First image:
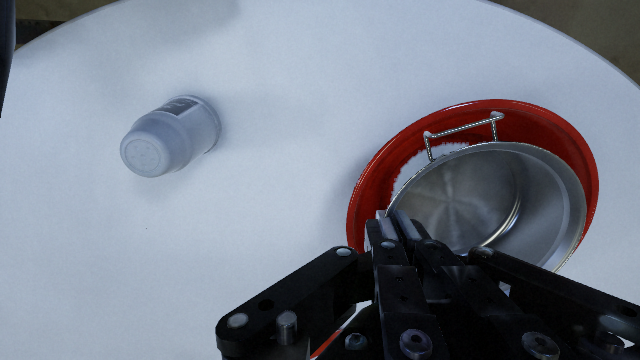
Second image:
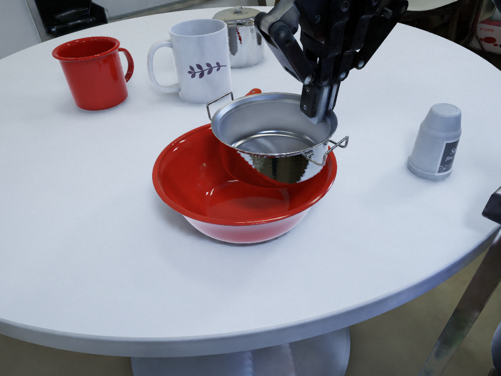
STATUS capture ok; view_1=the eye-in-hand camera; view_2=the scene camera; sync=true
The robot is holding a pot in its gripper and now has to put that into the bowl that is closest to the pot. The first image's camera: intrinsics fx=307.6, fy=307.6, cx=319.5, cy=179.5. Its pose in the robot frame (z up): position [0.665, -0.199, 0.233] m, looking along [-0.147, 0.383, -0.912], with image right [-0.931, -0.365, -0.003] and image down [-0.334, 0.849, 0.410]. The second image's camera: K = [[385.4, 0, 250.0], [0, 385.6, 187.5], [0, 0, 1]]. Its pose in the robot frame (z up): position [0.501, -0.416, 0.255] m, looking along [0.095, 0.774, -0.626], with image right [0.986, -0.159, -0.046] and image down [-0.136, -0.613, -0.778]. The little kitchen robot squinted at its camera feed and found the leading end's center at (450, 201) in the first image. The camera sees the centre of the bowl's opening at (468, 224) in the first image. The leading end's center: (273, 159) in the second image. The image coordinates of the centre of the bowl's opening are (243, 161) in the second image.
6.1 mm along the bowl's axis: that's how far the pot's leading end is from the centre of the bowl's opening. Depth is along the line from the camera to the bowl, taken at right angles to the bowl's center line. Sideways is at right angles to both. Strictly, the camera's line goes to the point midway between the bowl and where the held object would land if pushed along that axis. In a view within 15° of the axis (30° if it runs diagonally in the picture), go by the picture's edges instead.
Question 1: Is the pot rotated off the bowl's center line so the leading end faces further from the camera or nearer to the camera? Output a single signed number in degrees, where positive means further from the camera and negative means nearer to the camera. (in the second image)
0
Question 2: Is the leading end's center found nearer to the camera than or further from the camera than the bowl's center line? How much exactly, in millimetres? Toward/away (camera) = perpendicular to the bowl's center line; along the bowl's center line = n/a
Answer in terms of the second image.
nearer, 8.8 mm
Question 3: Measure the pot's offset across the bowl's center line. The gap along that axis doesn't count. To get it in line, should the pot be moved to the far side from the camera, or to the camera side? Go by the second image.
To the far side from the camera, 8.8 mm.
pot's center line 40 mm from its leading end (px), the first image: (479, 238)
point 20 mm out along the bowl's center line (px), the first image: (483, 242)
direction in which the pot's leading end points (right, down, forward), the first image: [0.01, -0.41, 0.91]
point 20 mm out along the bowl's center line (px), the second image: (242, 142)
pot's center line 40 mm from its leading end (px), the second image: (273, 118)
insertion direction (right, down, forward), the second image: [0.05, 0.78, 0.63]
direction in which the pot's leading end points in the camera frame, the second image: [0.04, 0.78, 0.62]
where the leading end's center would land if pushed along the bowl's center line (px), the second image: (273, 165)
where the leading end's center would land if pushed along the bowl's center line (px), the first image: (446, 196)
